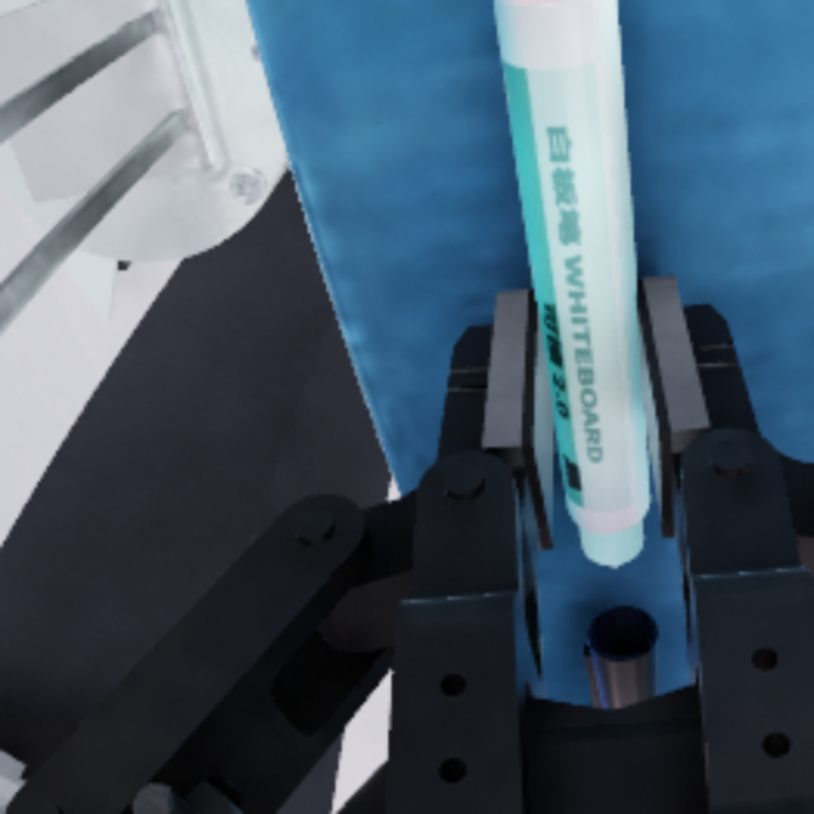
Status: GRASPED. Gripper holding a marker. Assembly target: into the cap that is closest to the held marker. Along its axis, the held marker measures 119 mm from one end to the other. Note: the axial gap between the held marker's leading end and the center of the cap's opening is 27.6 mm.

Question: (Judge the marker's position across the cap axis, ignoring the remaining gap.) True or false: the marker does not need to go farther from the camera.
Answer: False
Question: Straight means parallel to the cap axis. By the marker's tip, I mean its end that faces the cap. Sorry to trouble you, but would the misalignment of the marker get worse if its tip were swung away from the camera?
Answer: Yes
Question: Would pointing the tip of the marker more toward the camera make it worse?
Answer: No
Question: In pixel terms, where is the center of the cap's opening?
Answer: (622, 632)
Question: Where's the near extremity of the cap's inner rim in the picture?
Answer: (625, 656)
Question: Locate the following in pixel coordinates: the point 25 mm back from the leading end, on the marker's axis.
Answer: (606, 485)
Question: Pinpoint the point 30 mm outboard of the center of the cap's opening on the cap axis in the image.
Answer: (613, 550)
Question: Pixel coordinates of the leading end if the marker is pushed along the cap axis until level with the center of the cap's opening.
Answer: (623, 638)
